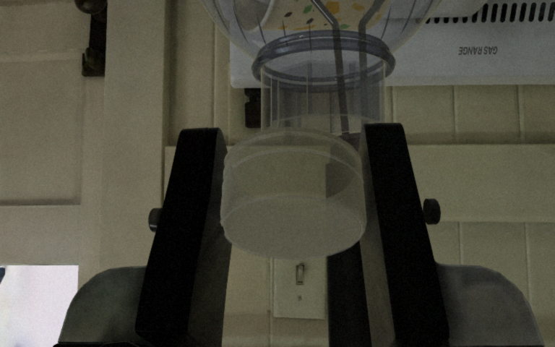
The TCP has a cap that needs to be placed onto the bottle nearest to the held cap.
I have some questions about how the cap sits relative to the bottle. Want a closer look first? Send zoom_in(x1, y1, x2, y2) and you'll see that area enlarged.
zoom_in(140, 0, 450, 310)
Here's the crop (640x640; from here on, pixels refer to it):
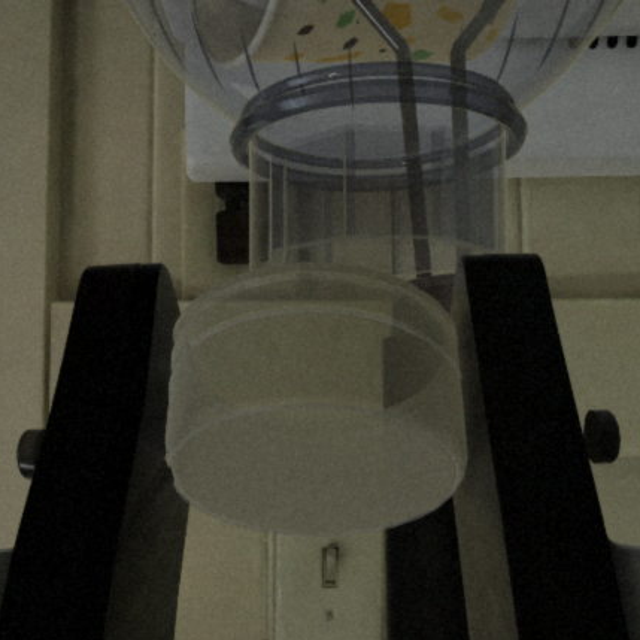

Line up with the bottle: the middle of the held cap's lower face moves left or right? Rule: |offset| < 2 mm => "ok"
right

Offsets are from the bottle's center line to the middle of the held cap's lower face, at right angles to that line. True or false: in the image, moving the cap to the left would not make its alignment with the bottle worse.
False

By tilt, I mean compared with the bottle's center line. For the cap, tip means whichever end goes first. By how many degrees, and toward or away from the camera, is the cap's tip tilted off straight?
31 degrees, away from the camera.

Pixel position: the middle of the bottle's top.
(376, 258)

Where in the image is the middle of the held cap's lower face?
(314, 356)

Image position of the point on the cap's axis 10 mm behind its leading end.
(313, 448)

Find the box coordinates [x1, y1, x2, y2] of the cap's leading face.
[171, 262, 459, 426]

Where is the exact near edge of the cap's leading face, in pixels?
(307, 261)

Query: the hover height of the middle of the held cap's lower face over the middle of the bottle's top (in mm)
9.5 mm

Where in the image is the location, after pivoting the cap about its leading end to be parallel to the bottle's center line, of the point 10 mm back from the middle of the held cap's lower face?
(314, 460)

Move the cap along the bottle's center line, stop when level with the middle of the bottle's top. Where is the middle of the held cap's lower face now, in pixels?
(313, 259)

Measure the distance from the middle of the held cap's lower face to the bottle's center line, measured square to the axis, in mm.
6.0 mm
